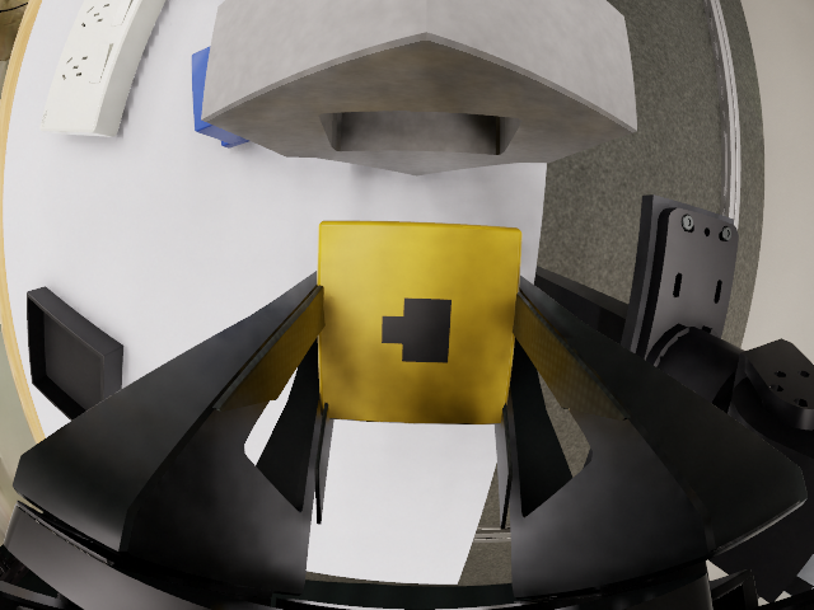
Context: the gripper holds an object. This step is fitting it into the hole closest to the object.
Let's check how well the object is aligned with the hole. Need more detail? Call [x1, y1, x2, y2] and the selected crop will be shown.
[230, 50, 660, 480]
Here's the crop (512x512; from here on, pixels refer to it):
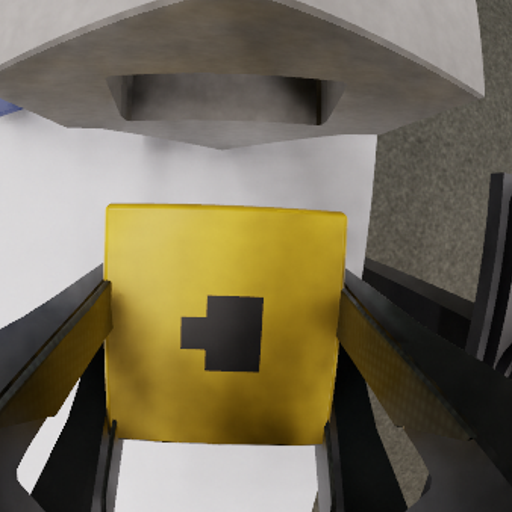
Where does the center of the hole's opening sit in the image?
(225, 102)
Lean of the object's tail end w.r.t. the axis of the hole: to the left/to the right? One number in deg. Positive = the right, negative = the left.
-1
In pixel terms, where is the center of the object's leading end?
(225, 211)
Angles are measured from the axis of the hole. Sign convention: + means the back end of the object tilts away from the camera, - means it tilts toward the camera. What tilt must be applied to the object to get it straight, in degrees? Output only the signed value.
+4
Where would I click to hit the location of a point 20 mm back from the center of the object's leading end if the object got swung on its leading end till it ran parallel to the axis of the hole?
(222, 297)
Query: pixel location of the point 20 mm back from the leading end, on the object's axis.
(221, 299)
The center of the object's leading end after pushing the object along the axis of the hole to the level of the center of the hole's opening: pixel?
(227, 99)
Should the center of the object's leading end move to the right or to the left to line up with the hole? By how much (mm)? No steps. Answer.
0.5 mm left
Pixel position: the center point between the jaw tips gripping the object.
(222, 284)
